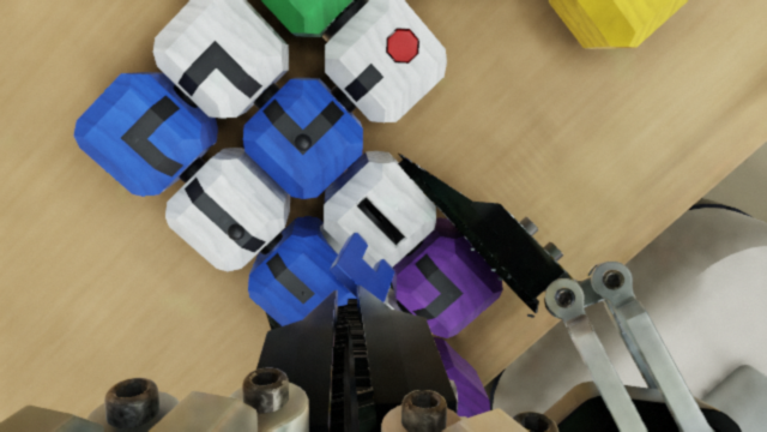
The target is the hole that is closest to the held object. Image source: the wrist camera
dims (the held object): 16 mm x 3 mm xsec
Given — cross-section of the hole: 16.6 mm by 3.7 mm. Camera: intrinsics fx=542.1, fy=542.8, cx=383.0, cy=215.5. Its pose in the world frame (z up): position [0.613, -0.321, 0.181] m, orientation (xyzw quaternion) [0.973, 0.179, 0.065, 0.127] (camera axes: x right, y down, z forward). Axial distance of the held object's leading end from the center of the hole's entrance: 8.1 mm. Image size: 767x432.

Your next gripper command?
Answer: Swing the held object's tail end 15.9° right and 3.2° toward the camera, pivoting on its leading end. Move the held object 4.0 mm right and 5.2 mm toward the camera. Then push it straight in.
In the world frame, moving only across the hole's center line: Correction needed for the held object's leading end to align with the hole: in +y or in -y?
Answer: +y
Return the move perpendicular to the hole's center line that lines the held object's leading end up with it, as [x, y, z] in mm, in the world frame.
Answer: [0.5, 6.5, 0.0]
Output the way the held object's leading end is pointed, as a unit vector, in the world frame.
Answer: [0.20, 0.20, -0.96]
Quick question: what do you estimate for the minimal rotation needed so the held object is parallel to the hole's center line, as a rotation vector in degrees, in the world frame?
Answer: [-11, 12, 0]
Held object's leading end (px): (373, 250)
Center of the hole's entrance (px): (381, 222)
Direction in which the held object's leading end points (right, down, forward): [0.18, -0.37, 0.91]
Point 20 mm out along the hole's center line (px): (387, 244)
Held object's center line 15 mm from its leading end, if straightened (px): (377, 270)
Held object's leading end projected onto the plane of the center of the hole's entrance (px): (371, 241)
